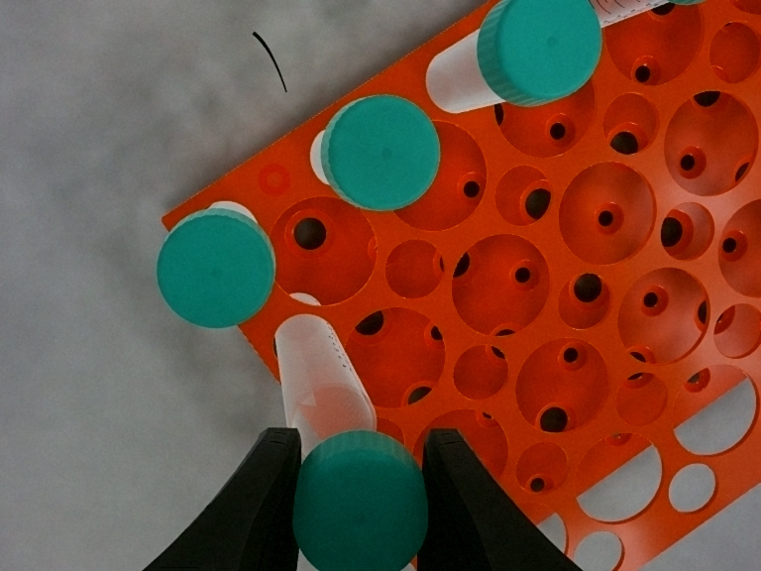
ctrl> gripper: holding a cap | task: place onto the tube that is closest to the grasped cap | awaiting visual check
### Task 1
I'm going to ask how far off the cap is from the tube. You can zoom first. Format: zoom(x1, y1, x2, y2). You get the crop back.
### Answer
zoom(250, 291, 530, 571)
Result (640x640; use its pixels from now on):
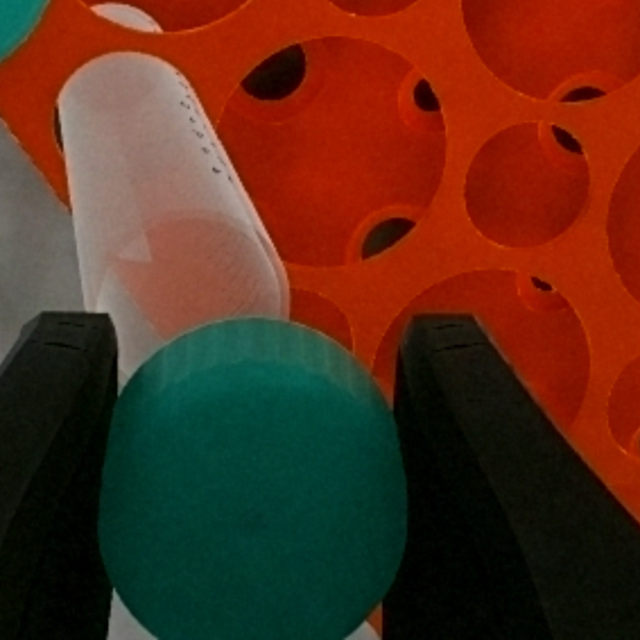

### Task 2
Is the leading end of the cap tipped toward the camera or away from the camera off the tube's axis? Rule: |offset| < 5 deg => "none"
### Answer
away

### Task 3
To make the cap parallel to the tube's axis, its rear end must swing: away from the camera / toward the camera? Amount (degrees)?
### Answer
away, 9 deg

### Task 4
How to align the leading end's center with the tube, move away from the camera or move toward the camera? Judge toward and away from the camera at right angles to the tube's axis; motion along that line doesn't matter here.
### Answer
toward

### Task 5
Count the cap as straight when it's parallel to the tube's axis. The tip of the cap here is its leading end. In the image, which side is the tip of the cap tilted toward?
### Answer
Right

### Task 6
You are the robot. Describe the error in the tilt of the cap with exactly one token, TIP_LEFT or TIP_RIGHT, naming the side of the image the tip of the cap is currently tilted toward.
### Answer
TIP_RIGHT
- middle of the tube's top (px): [189, 308]
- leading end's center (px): [251, 464]
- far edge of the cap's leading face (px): [290, 607]
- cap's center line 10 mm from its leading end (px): [253, 518]
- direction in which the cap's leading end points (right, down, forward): [-0.04, -0.04, 1.00]
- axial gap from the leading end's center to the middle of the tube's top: 20 mm
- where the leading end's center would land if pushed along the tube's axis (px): [218, 352]
